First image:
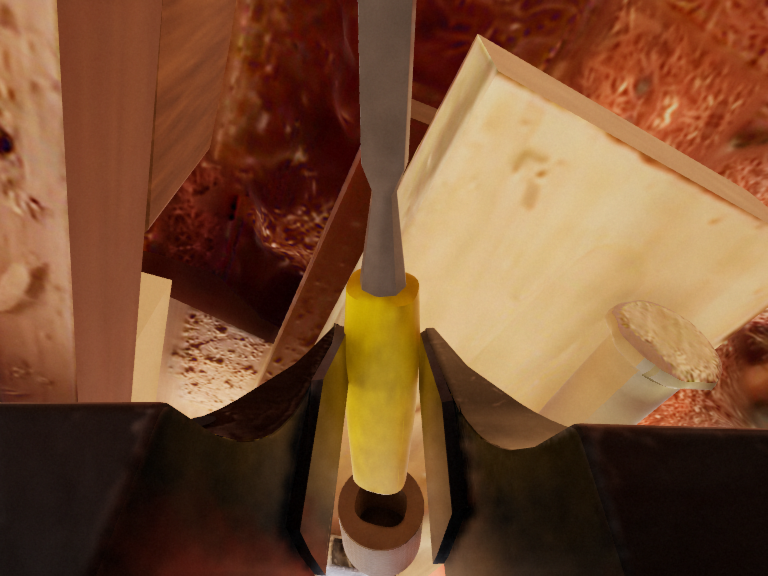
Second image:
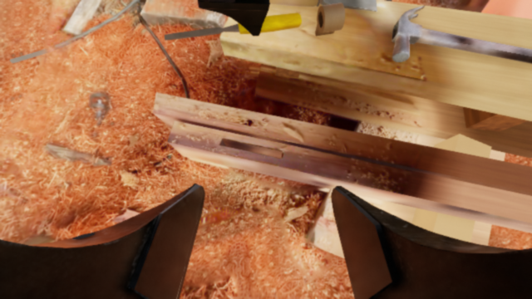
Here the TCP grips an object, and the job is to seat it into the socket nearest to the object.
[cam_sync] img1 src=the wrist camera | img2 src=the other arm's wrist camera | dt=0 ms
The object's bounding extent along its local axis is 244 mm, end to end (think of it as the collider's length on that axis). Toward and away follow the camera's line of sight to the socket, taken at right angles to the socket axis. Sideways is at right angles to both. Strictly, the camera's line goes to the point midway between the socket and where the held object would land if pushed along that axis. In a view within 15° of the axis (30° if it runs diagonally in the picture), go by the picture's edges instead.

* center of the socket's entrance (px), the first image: (380, 503)
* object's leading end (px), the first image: (379, 478)
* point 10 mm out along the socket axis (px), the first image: (380, 494)
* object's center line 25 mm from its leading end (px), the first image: (380, 448)
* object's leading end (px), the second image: (300, 19)
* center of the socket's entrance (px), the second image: (320, 19)
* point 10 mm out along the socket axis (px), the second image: (315, 20)
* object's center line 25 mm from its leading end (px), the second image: (287, 21)
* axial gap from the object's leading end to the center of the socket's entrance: 38 mm
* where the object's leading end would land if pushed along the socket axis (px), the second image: (321, 16)
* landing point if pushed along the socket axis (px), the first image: (380, 516)
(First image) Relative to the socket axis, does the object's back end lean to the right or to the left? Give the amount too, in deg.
right, 1°
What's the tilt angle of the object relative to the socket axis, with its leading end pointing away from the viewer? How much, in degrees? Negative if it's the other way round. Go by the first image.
0
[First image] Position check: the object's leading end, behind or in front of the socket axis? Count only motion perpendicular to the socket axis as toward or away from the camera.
in front
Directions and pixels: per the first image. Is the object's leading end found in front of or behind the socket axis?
in front
